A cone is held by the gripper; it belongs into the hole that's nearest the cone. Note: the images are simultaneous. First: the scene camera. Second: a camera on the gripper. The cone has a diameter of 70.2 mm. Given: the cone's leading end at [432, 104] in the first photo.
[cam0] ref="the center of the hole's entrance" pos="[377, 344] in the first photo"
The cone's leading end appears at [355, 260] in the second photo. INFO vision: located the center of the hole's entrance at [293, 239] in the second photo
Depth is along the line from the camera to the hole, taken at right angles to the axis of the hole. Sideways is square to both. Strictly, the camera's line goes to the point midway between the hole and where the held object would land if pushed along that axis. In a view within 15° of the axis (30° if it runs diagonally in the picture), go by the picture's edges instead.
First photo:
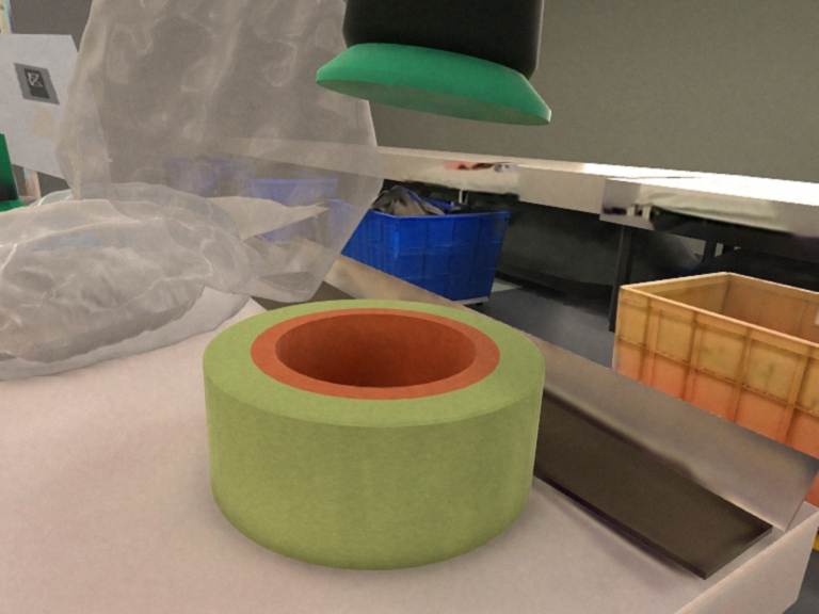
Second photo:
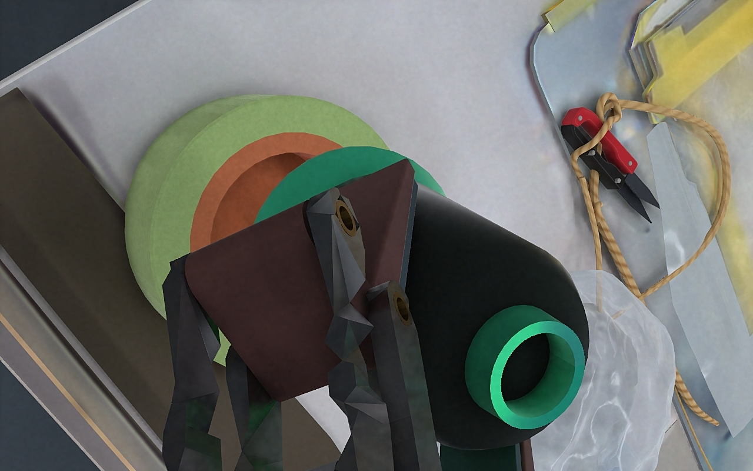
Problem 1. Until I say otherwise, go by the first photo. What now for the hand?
Swing the cone's tail end 7° left and 2° closer to the camera, pivoting on its leading end. Move the cone 15 mm left and 8 mm farther from the camera. Then guide it straight in.
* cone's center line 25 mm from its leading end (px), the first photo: [448, 13]
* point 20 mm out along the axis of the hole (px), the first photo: [378, 289]
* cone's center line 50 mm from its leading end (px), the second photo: [429, 307]
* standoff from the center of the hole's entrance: 80 mm
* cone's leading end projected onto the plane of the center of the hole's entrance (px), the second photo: [259, 221]
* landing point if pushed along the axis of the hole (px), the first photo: [419, 354]
